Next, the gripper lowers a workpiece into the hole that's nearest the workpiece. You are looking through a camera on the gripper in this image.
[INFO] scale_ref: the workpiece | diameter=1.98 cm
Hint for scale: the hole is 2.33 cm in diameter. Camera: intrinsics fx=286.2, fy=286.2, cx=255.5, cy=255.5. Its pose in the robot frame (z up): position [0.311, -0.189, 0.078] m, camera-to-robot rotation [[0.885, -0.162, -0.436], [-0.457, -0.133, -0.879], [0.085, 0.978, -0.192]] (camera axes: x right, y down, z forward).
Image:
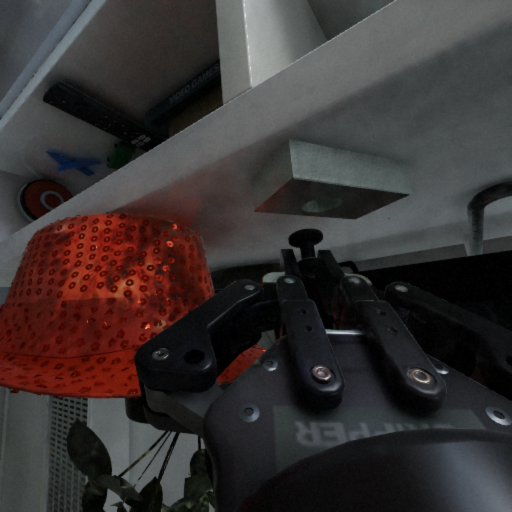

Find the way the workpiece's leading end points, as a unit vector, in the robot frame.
[-0.09, -0.19, -0.98]
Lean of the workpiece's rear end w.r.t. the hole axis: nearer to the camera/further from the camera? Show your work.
If it were straight, the workpiece would be seen about 76° from end-on
It's seen about 64° from end-on
Its rear end leans 76 - 64 = 12° nearer to the camera, so its leading end points further from the camera
Answer: Nearer
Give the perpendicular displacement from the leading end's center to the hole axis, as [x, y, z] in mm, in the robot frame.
[10.9, -4.9, 0.0]
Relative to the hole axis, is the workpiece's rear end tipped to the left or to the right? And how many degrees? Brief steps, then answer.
Leading end at (305, 236)
20 mm back along its center line: (310, 268)
If it were straight, that would be at (309, 270)
The difference has a component of 1.5 px to the right
At about 1.82 px/mm, that's 1.5 / 1.82 = 0.8 mm
Its rear end leans asin(0.8 / 20) = 2° that way, so its leading end points to the left
Answer: Right, 2 degrees
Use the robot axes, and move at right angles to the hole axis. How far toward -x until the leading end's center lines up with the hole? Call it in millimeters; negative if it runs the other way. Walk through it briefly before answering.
Move to the right ≈ 11.7 mm, along [0.97, -0.24, 0.00]
Move further from the camera ≈ 2.1 mm, along [-0.24, -0.97, 0.00]
x: 11.7 × 0.97 + 2.1 × -0.24 = 10.8 mm
Answer: -10.8
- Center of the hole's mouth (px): (321, 205)
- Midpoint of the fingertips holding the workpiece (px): (304, 264)
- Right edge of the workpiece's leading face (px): (322, 233)
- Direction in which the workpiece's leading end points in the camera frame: [-0.08, -0.92, 0.39]
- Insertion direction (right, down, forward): [-0.08, -0.98, 0.19]
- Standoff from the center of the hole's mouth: 17.6 mm
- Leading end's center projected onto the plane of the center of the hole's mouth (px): (301, 207)
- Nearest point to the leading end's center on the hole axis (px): (325, 234)
